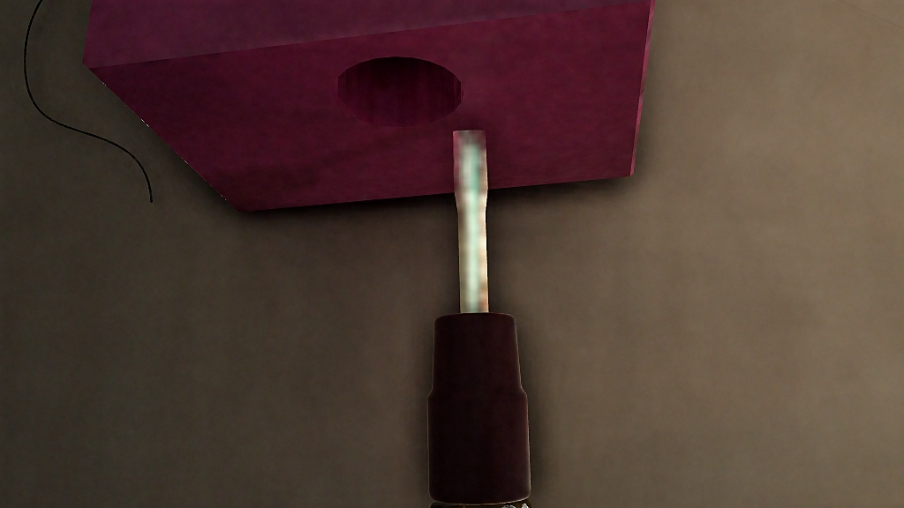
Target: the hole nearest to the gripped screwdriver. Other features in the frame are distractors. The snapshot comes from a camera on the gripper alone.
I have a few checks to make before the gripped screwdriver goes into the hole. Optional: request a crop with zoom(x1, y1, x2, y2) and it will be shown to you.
zoom(270, 0, 670, 400)
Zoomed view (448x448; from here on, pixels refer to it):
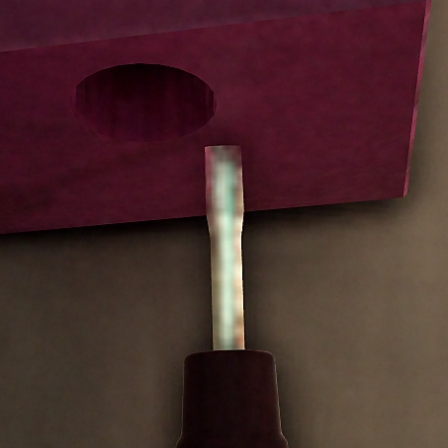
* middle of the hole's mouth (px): (143, 105)
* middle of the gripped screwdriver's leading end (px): (222, 146)
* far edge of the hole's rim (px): (147, 142)
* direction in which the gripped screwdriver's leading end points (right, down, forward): [-0.02, -0.98, 0.18]
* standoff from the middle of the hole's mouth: 2.2 mm
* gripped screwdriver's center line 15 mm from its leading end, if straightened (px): (228, 279)
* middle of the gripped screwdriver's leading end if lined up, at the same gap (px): (143, 125)
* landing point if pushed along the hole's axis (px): (222, 128)

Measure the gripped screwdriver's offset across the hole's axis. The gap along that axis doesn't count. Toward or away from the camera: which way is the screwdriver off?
Away from the camera

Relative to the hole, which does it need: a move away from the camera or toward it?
toward

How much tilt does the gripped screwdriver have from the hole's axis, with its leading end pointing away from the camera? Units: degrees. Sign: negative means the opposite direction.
-10

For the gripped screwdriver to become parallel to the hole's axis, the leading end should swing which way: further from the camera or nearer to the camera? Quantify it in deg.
10 deg further

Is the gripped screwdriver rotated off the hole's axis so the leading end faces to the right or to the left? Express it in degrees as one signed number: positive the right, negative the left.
0

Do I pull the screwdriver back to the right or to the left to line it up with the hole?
left

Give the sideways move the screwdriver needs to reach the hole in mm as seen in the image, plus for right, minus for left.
-8.1 mm
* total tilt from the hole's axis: 10 deg
